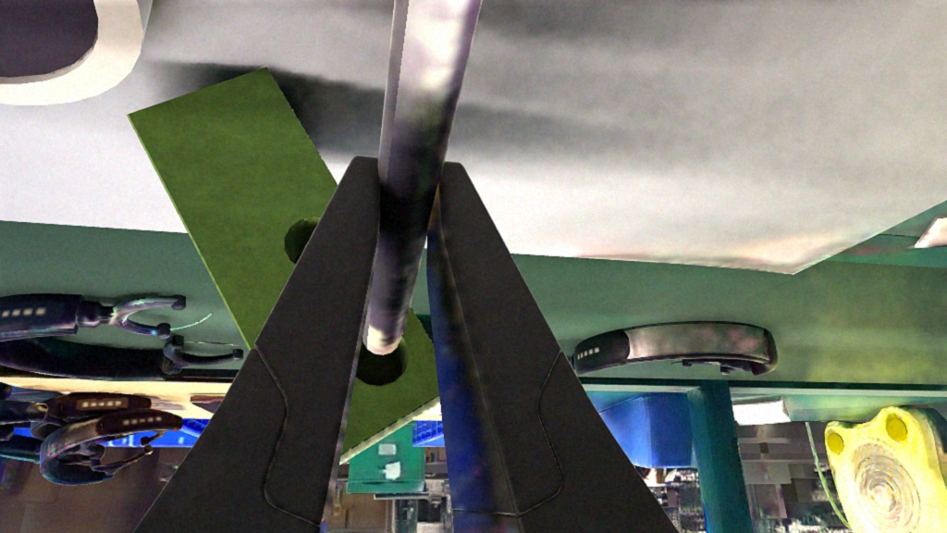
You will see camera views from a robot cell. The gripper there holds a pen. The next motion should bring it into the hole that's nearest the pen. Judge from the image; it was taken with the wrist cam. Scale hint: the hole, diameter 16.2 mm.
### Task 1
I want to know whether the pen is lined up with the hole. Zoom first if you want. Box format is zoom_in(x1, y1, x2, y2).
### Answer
zoom_in(280, 240, 460, 420)
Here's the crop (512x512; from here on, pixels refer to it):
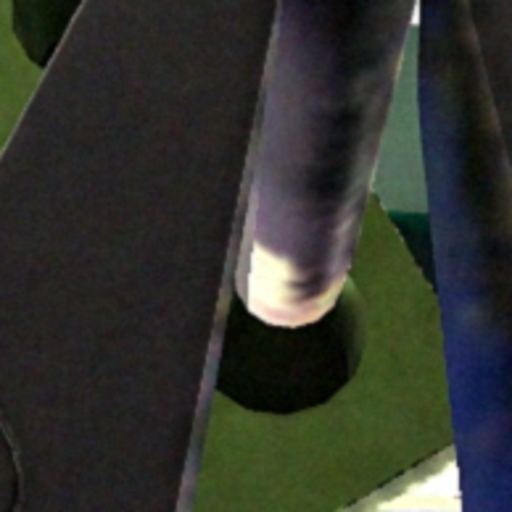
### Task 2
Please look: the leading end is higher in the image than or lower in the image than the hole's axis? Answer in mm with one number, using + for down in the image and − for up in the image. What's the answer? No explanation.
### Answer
-2.6
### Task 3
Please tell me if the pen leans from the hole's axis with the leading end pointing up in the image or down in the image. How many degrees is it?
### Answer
6° down
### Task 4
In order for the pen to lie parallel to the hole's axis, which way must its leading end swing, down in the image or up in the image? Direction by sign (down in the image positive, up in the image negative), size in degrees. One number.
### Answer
-6
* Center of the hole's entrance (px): (281, 328)
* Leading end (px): (288, 280)
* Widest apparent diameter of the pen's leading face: 108 px
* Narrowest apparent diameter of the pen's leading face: 99 px
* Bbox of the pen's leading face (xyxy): [234, 231, 342, 330]
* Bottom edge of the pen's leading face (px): (285, 331)
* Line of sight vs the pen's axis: 20°
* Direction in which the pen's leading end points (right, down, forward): [-0.19, 0.45, 0.87]
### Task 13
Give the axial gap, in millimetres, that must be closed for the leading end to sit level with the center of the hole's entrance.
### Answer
Hard to tell from nearly end-on: about 0 to 12 mm. A side view would settle it.
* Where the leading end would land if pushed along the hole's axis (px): (284, 301)
